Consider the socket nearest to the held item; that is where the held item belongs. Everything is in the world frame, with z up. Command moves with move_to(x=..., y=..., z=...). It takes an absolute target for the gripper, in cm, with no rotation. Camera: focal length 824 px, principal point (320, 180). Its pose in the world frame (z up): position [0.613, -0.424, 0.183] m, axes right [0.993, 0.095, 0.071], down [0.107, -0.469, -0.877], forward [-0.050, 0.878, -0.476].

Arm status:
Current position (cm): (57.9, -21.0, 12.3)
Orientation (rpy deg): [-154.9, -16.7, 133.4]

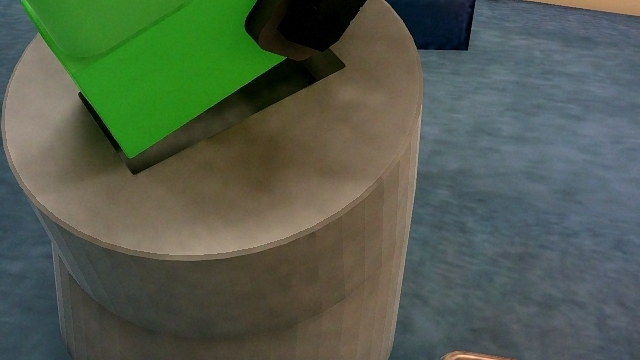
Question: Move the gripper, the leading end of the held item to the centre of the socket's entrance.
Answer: move_to(x=58.2, y=-20.8, z=11.7)
